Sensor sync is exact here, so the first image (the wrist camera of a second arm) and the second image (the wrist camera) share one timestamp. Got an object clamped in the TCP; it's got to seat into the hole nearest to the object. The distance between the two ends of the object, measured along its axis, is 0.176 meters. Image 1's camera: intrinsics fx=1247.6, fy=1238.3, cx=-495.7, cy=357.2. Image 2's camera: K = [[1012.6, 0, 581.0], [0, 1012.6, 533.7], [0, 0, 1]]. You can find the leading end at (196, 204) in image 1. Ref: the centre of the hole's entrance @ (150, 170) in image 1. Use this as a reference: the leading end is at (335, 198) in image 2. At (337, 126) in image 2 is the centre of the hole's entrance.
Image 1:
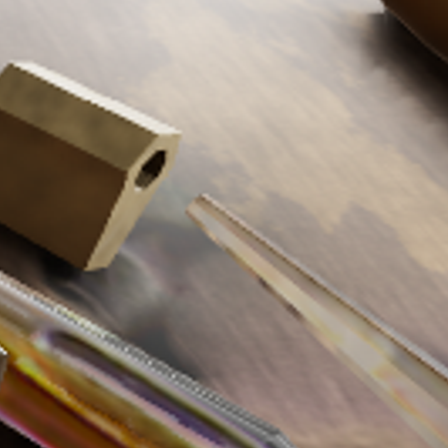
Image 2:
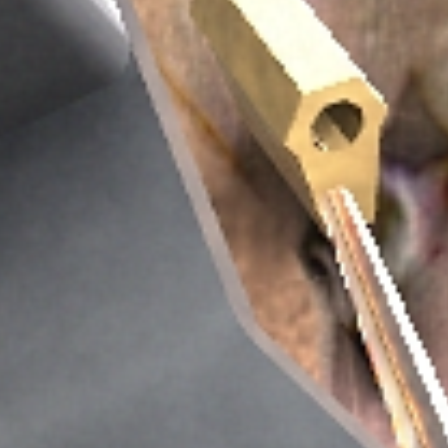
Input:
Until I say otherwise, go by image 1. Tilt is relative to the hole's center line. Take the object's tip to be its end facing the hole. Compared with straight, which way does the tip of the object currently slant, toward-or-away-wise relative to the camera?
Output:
Away from the camera

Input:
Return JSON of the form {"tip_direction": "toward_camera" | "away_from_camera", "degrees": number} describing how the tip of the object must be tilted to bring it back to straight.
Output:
{"tip_direction": "toward_camera", "degrees": 8}
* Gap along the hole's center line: 16.9 mm

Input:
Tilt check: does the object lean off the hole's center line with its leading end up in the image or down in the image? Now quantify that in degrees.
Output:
Up, 11°

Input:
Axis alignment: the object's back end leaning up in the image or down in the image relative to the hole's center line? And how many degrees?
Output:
Down, 11°
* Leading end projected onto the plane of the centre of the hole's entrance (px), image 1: (131, 172)
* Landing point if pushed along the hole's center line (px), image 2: (293, 141)

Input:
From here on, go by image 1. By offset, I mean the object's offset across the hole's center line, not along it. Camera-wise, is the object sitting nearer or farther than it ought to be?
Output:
nearer
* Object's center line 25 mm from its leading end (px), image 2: (378, 310)
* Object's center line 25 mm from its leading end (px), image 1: (279, 273)
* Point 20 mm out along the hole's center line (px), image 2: (388, 192)
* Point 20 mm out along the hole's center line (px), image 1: (227, 208)

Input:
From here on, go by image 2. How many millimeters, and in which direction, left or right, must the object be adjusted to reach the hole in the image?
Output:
8.6 mm, right

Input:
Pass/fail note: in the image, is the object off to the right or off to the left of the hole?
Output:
Off to the left
